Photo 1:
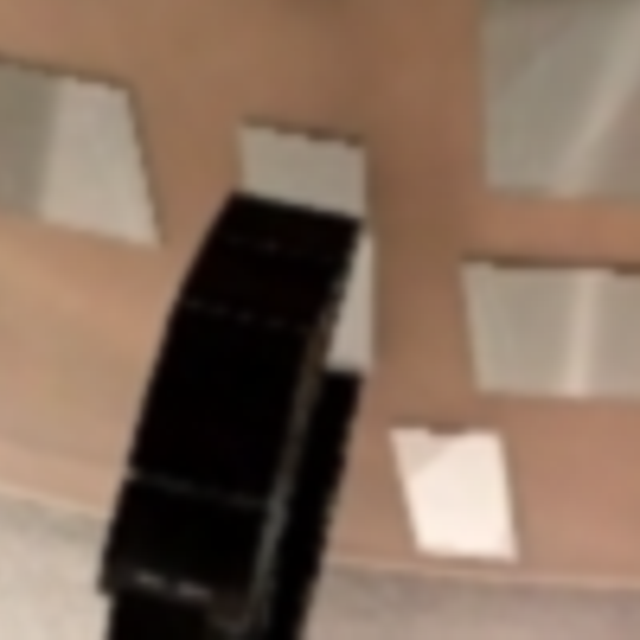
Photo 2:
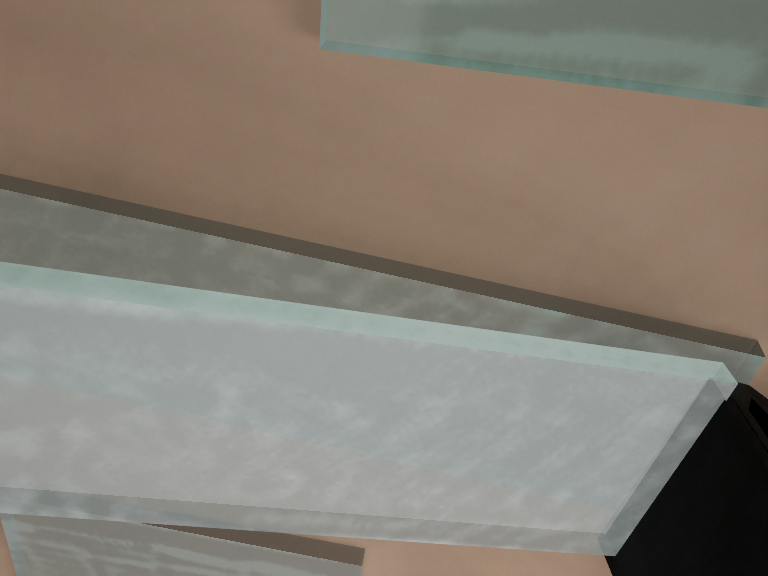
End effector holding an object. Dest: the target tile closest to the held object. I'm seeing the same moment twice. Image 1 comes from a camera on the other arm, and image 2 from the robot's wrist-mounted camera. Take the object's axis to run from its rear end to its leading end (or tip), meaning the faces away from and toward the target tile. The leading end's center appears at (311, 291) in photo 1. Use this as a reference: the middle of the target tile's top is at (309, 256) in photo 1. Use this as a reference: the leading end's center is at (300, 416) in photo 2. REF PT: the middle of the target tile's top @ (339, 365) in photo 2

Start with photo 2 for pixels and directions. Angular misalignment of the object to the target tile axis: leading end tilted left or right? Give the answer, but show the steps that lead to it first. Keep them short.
Leading end at (300, 416)
10 mm back along its center line: (300, 501)
If it were straight, that would be at (273, 500)
The difference has a component of 26.2 px right
At about 11.79 px/mm, that's 26.2 / 11.79 = 2.2 mm
Its rear end leans asin(2.2 / 10) = 13° that way, so its leading end points left
Answer: left
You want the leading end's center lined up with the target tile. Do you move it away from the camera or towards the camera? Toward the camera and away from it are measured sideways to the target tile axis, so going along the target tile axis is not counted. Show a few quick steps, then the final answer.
Photo 2: leading end at (300, 416), target tile at (339, 365)
Photo 1: leading end at (311, 291), target tile at (309, 256)
Let g be the gap along the axis, d the offset away from photo 2's camera, and s the offset to the right in photo 2
s ≈ -2.5 mm
In photo 2 it looks 5.7 mm out along the axis: 0.67 g + 0.74 d + 0.02 s = 5.7
In photo 1 it looks 3.1 mm across the axis (right is positive): -0.99 d + 0.16 s = 3.1
Solving: g = 12.5 mm, d = -3.5 mm
Answer: away
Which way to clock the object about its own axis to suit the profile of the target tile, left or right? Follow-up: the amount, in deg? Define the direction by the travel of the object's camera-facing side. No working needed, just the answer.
left, 4°
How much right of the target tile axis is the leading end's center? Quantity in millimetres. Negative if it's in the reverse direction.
-2.5
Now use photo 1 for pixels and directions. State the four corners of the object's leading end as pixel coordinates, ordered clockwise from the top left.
(240, 201), (373, 226), (373, 365), (260, 344)
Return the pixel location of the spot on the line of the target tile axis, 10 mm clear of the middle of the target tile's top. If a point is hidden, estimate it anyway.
(298, 286)
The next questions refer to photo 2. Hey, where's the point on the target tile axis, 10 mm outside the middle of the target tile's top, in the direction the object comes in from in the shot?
(322, 430)
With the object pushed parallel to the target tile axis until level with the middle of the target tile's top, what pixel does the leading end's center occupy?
(325, 336)
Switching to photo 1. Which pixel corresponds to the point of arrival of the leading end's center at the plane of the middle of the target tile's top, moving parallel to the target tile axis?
(324, 254)
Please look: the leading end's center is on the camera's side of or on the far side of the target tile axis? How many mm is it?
camera's side, 3.0 mm
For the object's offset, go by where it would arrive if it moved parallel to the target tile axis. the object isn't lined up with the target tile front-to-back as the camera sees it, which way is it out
forward, toward the camera
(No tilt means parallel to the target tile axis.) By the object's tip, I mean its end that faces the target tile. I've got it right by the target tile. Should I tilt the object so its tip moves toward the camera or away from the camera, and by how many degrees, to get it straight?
Tip away from the camera, 12°
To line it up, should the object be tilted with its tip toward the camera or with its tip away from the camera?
Tilt it 12° with its tip away from the camera.
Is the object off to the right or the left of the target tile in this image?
The right
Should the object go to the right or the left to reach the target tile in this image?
The left
